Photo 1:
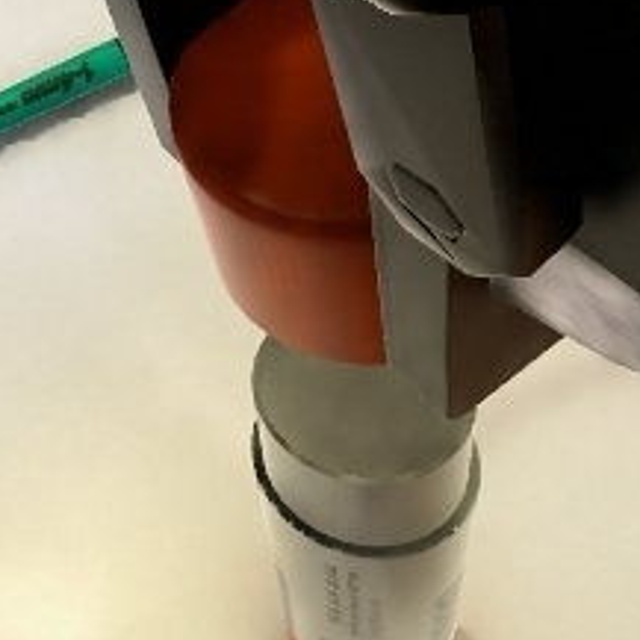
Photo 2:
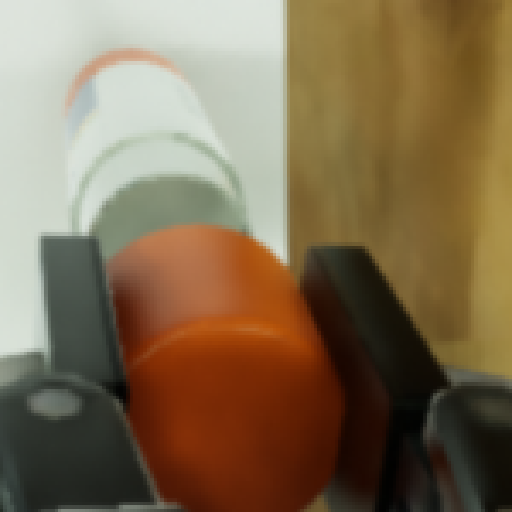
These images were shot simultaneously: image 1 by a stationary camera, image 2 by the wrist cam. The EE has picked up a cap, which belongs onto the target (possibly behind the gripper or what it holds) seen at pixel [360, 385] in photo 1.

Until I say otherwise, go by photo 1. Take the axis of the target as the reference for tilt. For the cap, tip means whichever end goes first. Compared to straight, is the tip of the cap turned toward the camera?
No
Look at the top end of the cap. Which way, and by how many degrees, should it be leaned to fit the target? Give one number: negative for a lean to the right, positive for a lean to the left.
-2.8°
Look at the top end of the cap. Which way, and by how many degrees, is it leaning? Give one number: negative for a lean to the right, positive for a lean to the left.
+2.8°
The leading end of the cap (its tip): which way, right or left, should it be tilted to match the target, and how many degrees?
Left, 2.8°
